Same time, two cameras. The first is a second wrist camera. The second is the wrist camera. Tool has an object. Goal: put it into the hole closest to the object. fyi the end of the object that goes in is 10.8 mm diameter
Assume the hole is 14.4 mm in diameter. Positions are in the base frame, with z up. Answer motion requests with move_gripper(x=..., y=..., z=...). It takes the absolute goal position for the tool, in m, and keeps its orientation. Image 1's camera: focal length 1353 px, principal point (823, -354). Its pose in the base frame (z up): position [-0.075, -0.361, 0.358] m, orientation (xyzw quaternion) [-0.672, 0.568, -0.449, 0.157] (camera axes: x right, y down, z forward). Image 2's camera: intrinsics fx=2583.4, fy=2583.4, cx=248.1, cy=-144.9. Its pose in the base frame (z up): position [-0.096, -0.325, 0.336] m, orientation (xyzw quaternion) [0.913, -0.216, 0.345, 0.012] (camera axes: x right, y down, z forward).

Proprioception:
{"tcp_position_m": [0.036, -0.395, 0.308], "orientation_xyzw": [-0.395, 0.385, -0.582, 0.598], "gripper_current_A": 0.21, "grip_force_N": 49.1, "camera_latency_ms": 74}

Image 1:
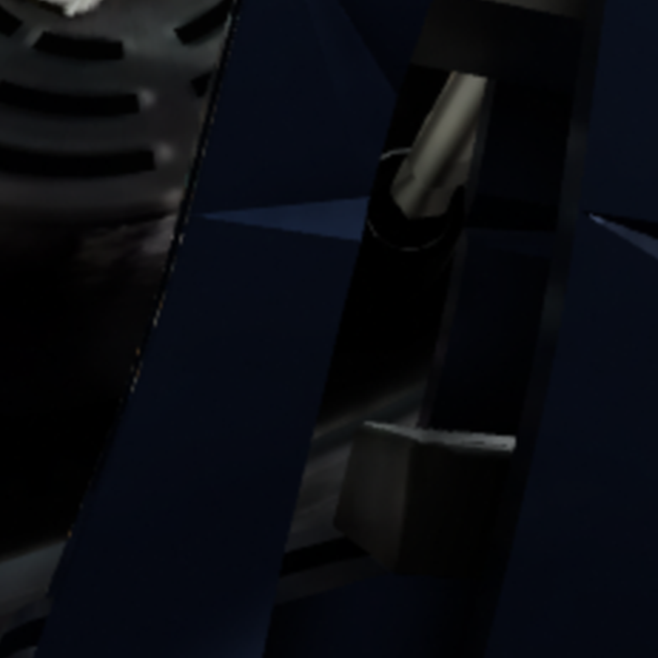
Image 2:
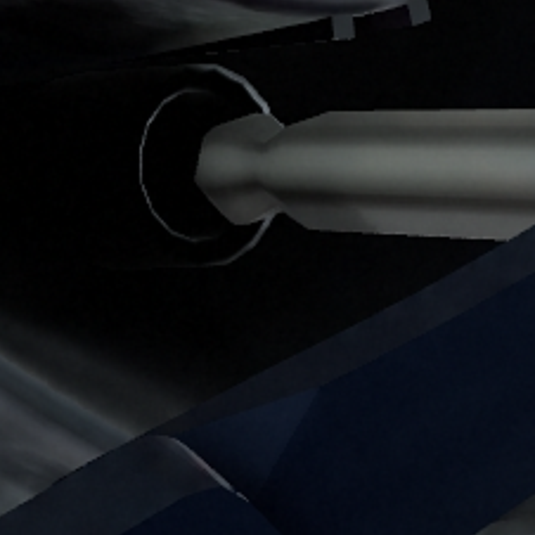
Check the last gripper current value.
0.21 A

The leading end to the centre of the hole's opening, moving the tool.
move_gripper(x=0.036, y=-0.395, z=0.305)

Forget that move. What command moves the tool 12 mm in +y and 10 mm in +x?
move_gripper(x=0.046, y=-0.383, z=0.308)
